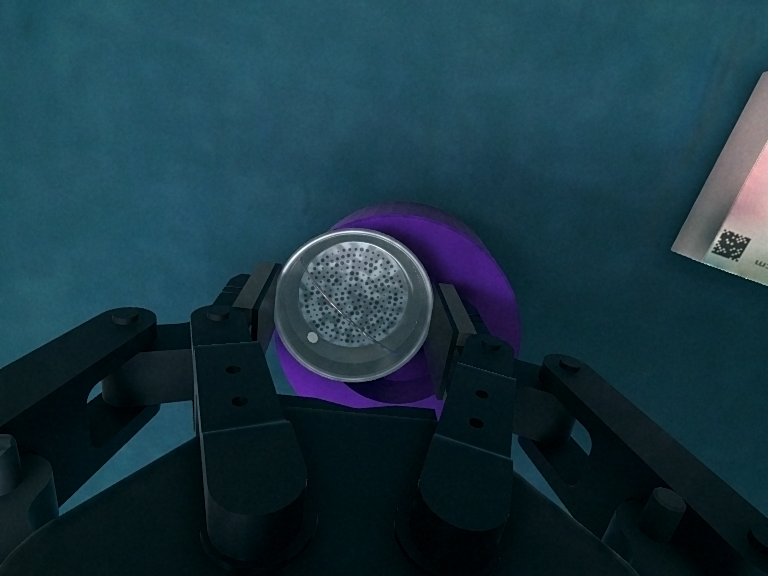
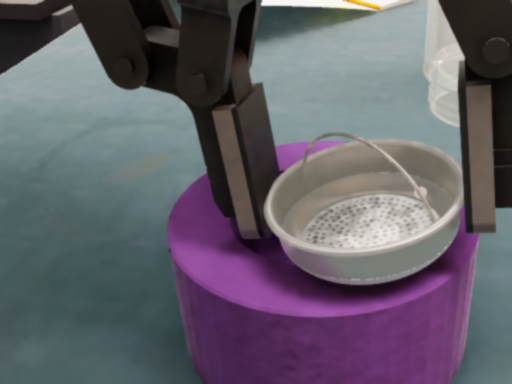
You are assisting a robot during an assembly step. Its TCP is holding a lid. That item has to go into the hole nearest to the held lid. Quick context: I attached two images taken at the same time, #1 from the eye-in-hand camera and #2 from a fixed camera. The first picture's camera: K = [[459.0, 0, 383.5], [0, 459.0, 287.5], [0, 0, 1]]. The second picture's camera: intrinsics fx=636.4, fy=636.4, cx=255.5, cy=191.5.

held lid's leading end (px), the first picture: (353, 295)
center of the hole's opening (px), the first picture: (394, 338)
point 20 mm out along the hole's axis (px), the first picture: (391, 362)
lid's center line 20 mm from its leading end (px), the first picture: (354, 313)
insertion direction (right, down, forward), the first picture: [0.08, -0.28, 0.96]
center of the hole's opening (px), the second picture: (318, 209)
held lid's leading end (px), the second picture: (369, 235)
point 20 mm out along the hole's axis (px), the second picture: (316, 149)
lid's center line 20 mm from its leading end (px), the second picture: (359, 172)
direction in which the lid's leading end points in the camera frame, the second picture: [0.23, 0.83, 0.52]
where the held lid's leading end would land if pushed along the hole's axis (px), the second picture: (369, 244)
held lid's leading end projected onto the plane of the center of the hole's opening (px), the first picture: (355, 293)

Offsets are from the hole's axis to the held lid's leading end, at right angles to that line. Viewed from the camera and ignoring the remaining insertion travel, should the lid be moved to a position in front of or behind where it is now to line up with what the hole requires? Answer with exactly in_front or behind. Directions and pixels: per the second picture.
behind

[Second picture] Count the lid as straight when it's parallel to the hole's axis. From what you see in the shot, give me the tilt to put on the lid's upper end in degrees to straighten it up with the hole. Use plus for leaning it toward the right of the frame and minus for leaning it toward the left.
9°

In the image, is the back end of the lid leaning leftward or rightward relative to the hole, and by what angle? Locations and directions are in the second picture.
Leftward, 9°

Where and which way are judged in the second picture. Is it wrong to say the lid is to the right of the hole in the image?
No

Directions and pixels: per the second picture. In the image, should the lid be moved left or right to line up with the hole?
Left

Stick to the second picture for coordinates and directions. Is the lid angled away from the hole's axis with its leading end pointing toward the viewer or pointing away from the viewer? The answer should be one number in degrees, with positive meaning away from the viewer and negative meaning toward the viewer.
1

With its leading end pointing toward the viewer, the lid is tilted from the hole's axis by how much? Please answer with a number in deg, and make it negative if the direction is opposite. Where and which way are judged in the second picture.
-1
